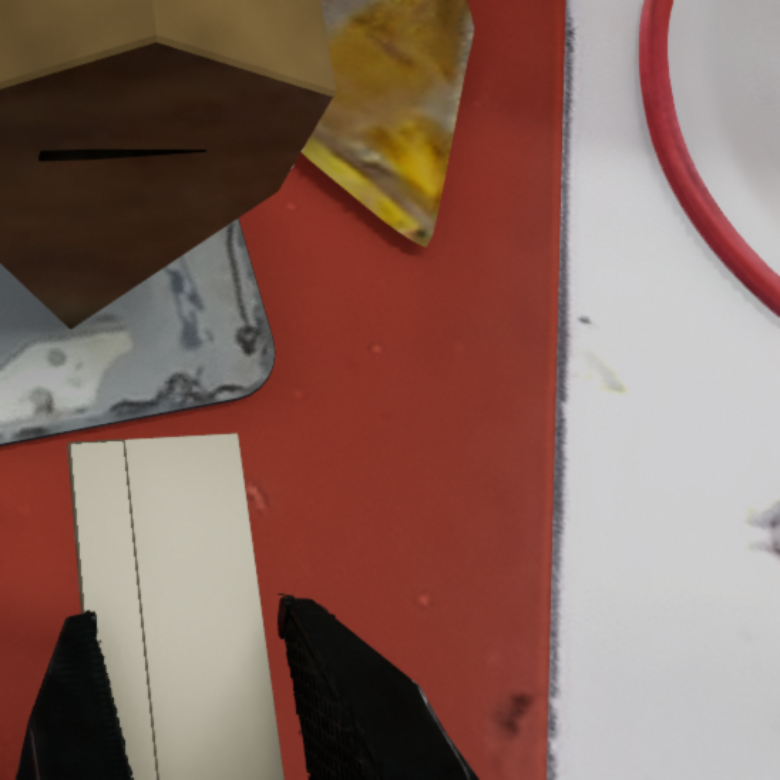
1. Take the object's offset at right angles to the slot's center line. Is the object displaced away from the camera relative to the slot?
No
